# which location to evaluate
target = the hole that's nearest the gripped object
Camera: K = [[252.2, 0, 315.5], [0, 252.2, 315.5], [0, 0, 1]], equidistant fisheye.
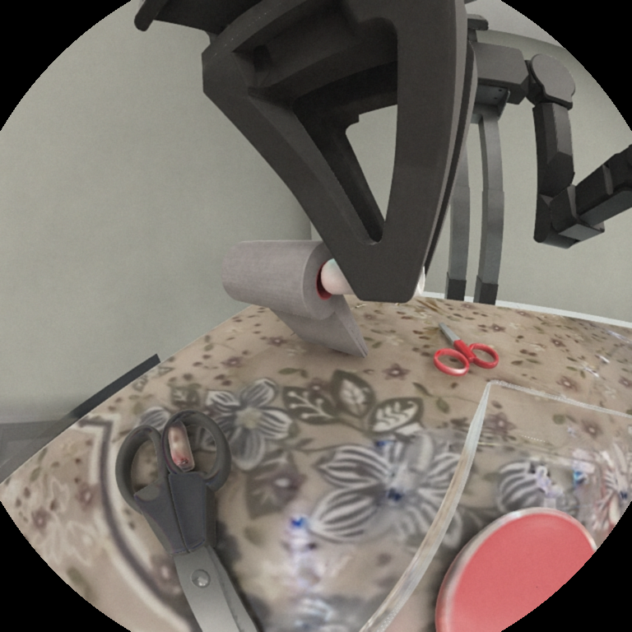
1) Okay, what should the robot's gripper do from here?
Swing the gripped object's back end 6.6 degrees toward the bottom of the picture and 2.2 degrees to the far side, pivoting on its leading end. Shift the gripped object 1 mm toward the bottom of the picture and 3 mm to the far side. Then guide it straight in.
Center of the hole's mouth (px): [327, 280]
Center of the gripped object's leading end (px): [329, 276]
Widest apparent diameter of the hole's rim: 36 px
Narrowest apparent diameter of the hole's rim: 19 px
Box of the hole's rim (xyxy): [316, 262, 336, 298]
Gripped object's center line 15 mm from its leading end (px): [374, 276]
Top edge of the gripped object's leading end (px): [330, 259]
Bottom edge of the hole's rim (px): [324, 298]
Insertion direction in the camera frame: [-0.82, -0.18, 0.55]
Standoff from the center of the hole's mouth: 2 mm
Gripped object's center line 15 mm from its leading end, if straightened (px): [375, 282]
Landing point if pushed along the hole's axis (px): [323, 275]
